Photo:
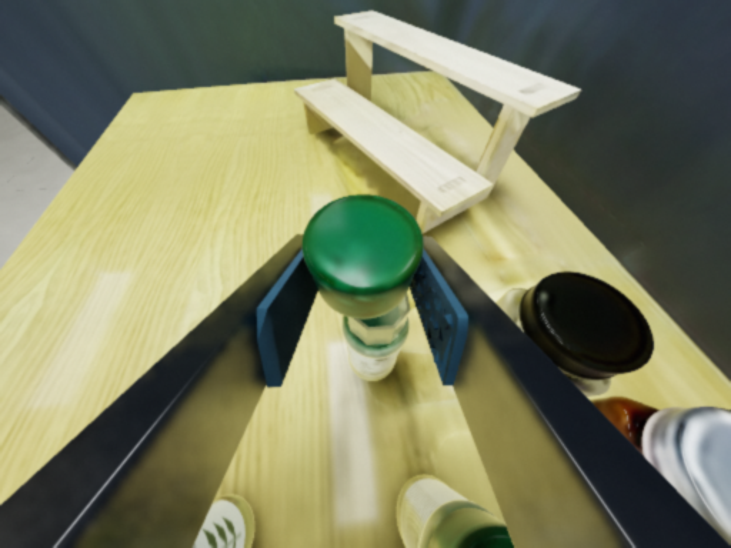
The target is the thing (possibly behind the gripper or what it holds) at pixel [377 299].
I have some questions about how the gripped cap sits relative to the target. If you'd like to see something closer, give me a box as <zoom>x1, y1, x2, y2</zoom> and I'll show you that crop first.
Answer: <zoom>270, 190, 470, 390</zoom>
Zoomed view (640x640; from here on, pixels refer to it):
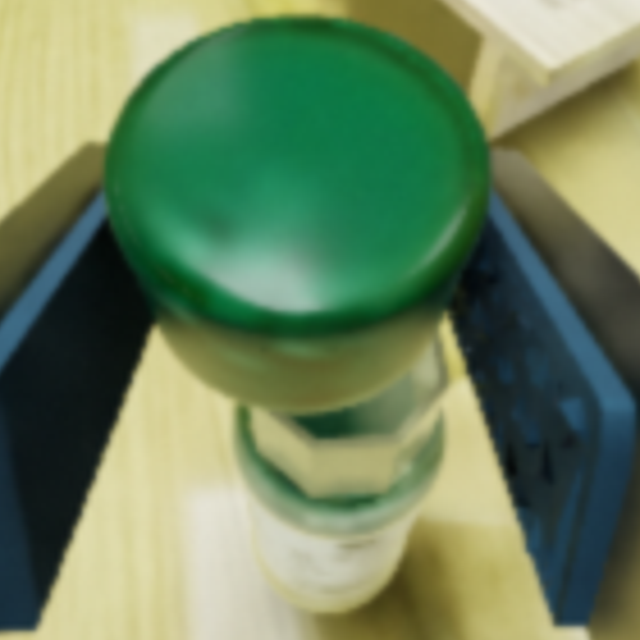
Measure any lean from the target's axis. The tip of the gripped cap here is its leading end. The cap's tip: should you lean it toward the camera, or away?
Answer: toward
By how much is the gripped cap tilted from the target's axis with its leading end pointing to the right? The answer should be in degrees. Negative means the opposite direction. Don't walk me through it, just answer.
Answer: 0.0
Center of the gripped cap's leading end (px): (299, 270)
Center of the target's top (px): (345, 352)
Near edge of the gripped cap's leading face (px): (288, 415)
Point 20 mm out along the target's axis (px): (353, 272)
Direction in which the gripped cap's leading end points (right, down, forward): [0.00, 0.47, 0.88]
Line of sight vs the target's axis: 27.1°
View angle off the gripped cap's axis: 28.1°
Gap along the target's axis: 19.9 mm
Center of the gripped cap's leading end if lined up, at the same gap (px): (353, 273)
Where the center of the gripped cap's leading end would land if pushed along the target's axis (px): (298, 349)
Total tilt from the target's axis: 4.8°
